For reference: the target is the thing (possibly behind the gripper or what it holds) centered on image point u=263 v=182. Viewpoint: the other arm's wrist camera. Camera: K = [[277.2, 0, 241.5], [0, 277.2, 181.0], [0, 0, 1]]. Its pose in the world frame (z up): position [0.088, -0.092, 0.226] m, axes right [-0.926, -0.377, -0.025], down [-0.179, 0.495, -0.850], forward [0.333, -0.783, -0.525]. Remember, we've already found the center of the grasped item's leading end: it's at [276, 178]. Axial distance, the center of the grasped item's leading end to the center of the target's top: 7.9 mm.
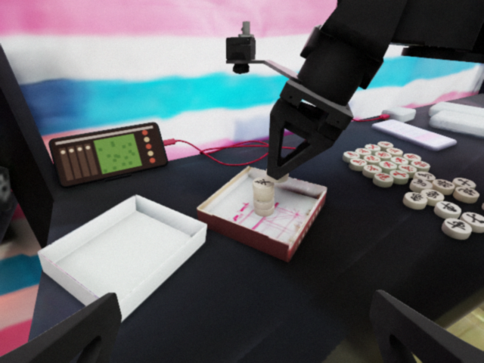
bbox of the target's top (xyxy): [252, 176, 274, 188]
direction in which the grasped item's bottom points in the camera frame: [-0.01, 0.90, 0.43]
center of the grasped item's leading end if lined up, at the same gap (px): [263, 176]
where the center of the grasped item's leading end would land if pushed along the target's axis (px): [276, 184]
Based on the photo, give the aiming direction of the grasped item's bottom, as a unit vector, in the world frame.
[0.00, 0.11, -0.99]
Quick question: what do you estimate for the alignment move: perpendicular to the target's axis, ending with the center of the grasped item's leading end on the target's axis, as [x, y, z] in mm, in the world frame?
[16.2, 1.3, 0.0]
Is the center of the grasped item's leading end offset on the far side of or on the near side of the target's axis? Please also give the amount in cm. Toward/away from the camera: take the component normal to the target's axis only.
Hard to tell from this view: probably between 1.1 cm to the near side and 0.0 cm. A closer look or another angle would help.
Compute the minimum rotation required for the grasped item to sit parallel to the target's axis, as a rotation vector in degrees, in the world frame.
[-6, 0, 0]
